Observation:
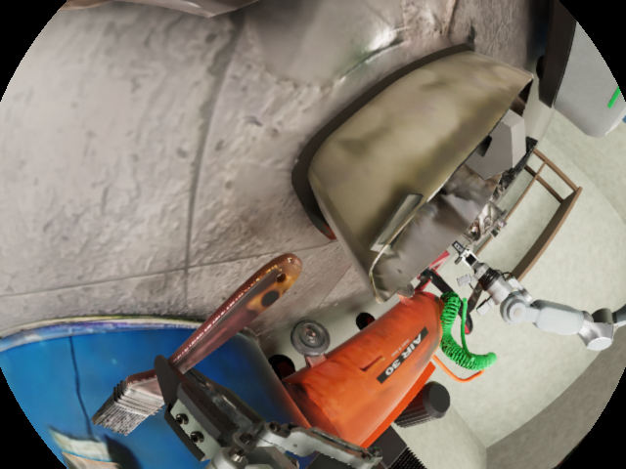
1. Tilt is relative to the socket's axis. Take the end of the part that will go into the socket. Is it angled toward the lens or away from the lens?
Toward the lens
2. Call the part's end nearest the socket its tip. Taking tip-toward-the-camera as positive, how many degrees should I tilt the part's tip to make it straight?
-4 degrees
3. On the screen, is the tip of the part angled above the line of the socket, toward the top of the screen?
Yes
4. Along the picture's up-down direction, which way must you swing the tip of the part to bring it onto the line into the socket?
Downward
